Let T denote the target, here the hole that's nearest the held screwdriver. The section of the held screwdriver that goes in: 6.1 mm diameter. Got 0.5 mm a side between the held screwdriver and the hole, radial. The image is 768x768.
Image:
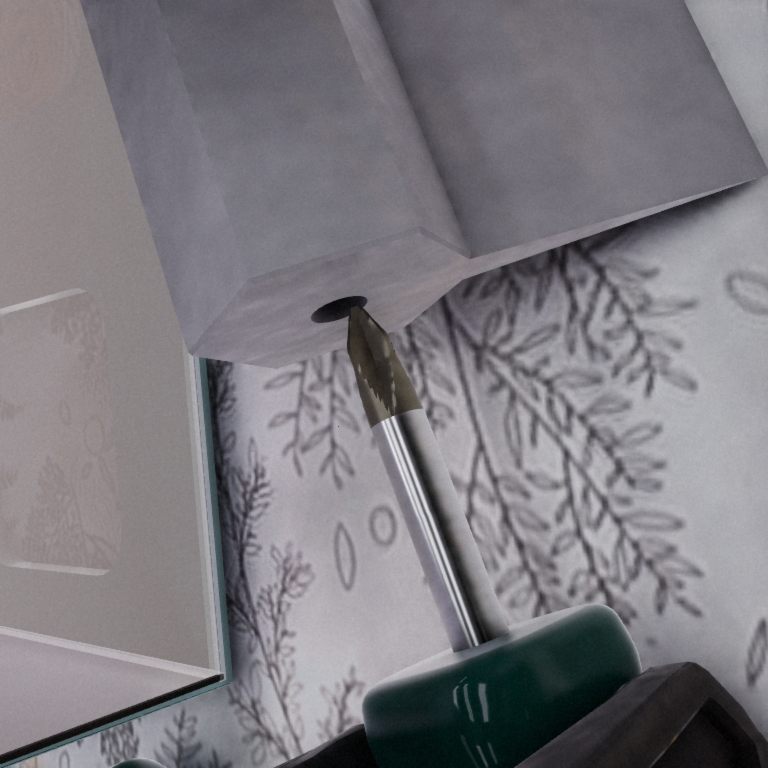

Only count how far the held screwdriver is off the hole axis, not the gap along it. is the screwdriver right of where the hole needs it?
yes
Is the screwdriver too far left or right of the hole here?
right
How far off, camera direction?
7.1 mm too close to the camera.
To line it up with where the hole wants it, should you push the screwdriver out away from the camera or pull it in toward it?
Push out
